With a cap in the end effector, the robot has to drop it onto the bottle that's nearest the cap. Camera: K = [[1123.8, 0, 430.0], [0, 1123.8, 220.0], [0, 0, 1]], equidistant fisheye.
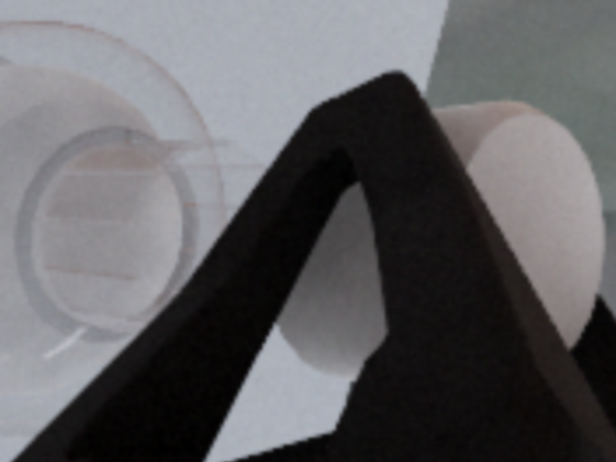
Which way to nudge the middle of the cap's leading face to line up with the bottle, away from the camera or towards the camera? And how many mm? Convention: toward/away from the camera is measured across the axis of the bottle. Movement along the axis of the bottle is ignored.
3.7 mm towards
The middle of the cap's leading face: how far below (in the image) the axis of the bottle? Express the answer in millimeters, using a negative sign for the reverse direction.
-0.5
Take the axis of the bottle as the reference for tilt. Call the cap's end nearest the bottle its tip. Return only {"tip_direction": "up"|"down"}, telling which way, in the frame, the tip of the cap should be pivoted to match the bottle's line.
{"tip_direction": "up"}
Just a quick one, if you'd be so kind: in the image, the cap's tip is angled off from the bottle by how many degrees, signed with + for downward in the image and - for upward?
+3°
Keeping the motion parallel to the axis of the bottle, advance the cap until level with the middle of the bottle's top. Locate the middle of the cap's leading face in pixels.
x=231, y=240
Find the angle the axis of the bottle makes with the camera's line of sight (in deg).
41
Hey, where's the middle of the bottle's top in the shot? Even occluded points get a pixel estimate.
x=213, y=241
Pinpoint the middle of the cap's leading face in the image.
x=361, y=249
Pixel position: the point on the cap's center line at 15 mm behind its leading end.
x=445, y=247
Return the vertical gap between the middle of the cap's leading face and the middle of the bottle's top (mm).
27.4
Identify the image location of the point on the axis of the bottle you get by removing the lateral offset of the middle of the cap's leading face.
x=343, y=251
